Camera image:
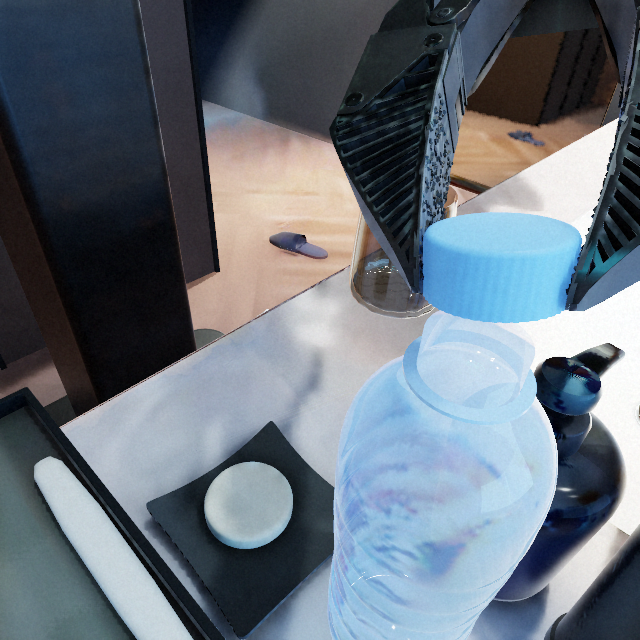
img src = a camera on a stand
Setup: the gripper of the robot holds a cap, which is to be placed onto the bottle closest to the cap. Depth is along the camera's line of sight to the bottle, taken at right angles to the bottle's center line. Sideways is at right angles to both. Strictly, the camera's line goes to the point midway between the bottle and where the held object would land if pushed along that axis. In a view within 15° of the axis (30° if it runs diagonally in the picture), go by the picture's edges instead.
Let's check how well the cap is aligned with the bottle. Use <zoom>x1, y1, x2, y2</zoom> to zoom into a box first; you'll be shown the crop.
<zoom>370, 200, 590, 420</zoom>
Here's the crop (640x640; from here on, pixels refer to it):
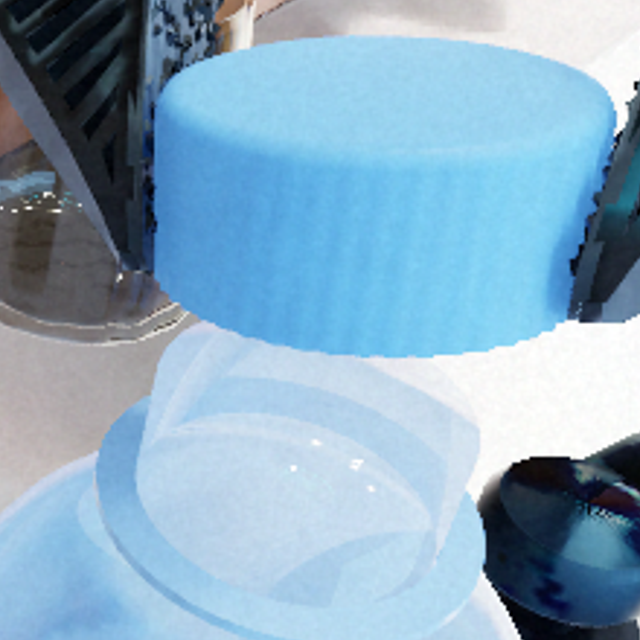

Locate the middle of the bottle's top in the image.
(315, 402)

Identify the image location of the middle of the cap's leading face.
(361, 267)

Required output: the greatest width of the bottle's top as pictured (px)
335

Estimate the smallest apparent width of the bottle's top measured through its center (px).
193

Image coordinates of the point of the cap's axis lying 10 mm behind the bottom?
(372, 138)

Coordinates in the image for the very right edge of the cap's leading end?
(590, 287)

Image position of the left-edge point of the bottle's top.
(159, 356)

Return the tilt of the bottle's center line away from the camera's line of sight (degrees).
53

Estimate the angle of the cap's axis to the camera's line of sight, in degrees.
67

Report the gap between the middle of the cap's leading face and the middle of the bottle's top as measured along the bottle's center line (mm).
12.9

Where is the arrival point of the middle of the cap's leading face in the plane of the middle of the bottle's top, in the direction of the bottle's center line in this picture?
(319, 400)

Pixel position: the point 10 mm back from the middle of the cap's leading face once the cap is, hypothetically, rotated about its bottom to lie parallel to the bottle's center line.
(398, 149)

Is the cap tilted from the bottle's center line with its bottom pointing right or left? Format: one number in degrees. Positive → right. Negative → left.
+11

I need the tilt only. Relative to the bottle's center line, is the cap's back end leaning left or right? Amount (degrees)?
11° left

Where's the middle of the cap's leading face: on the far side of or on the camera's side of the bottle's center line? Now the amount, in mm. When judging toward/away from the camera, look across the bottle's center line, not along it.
0.4 mm to the far side

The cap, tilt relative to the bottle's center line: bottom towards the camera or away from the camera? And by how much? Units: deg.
8° towards

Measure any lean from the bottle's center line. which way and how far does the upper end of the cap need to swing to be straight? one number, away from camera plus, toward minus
-8°
